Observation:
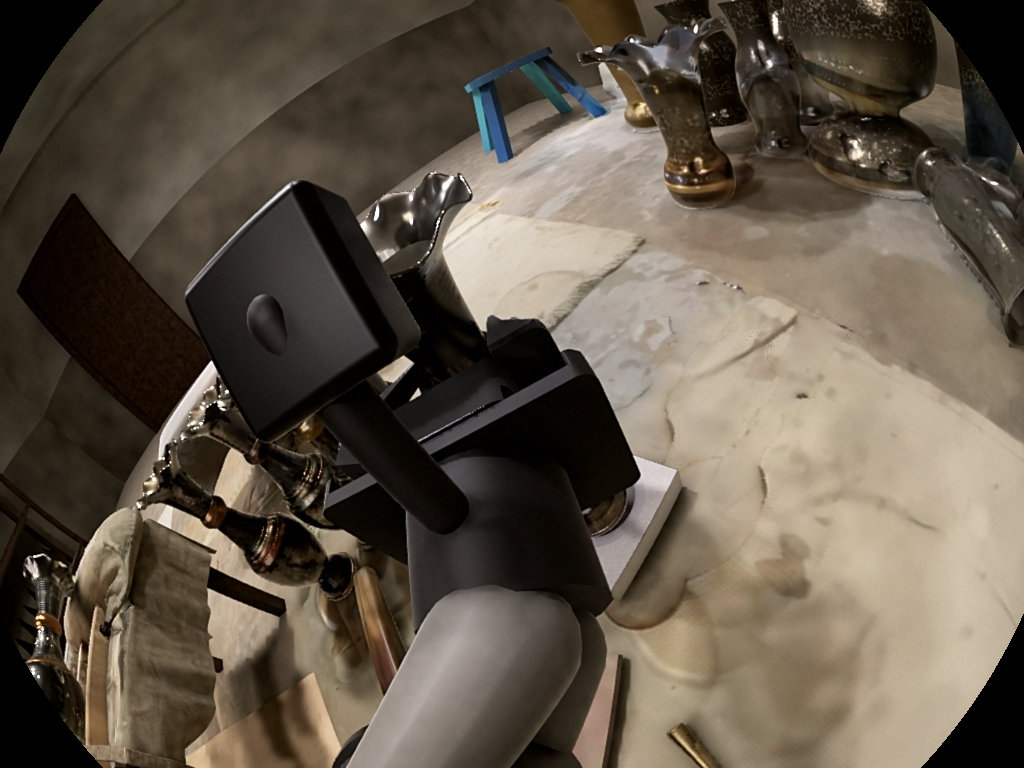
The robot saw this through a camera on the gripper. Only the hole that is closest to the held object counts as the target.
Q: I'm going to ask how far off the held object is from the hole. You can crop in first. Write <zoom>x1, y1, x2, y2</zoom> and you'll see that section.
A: <zoom>380, 240, 740, 600</zoom>
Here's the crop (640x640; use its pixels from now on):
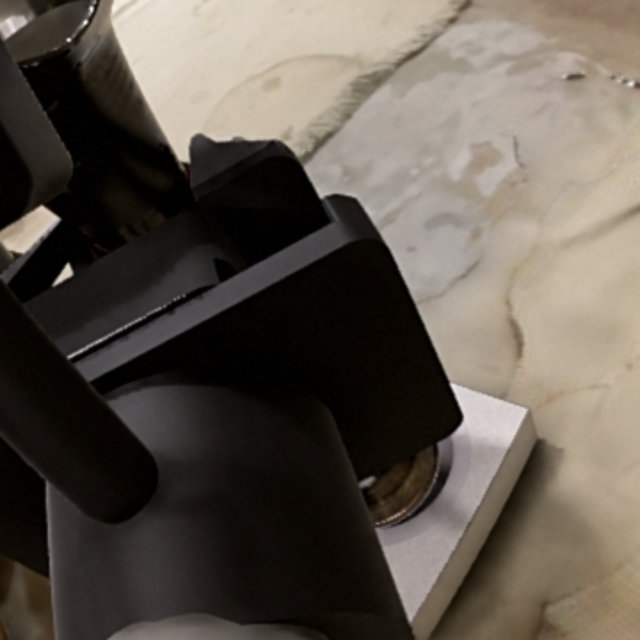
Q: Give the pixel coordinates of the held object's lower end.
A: [369, 461]
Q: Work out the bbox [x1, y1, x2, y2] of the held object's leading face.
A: [302, 396, 439, 531]
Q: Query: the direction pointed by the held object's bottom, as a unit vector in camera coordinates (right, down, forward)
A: [0.44, 0.56, 0.70]
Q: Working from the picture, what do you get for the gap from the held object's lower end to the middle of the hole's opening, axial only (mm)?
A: 5.7
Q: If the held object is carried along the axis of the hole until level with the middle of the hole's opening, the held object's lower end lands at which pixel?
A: [372, 465]
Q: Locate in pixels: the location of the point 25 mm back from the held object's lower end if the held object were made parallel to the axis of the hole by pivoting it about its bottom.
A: [354, 443]
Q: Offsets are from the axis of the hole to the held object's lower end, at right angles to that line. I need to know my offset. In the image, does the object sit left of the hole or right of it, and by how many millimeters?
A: Left of it, 5.0 mm
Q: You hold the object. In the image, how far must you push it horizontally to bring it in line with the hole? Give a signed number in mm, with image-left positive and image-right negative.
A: -5.0 mm
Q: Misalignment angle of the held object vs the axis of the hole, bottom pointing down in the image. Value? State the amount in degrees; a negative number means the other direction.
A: -5
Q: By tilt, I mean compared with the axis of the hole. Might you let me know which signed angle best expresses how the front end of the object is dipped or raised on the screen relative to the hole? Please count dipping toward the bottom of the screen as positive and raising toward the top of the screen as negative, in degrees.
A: -5°
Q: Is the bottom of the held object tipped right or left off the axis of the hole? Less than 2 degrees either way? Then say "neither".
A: neither
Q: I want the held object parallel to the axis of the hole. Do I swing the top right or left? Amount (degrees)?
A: 1 degree left
